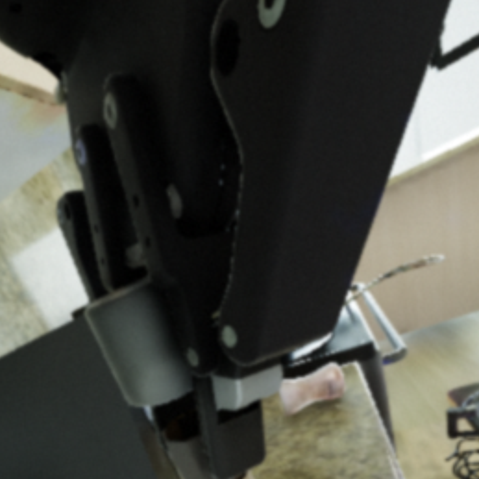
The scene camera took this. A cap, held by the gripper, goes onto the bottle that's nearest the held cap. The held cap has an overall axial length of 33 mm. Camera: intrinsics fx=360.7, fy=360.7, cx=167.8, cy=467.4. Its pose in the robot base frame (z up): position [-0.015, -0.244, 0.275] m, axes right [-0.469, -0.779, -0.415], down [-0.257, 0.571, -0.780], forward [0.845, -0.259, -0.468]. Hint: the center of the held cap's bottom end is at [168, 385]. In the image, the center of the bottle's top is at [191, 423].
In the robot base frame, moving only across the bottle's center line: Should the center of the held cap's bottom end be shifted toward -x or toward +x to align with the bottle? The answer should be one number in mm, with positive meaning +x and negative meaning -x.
0.1

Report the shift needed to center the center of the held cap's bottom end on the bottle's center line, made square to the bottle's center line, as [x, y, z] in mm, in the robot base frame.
[0.1, -1.7, 0.0]

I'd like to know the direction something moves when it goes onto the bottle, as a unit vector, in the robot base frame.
[0.00, 0.00, -1.00]

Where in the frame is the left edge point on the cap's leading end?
[128, 403]

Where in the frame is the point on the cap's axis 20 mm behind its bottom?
[145, 329]

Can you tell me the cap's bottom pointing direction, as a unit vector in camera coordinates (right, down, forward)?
[0.37, 0.78, 0.51]

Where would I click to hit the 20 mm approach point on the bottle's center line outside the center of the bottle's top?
[168, 375]

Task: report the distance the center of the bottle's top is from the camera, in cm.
13.5 cm

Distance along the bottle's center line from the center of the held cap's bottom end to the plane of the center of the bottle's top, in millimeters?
17.0 mm

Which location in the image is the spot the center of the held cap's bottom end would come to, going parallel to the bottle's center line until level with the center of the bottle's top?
[187, 426]
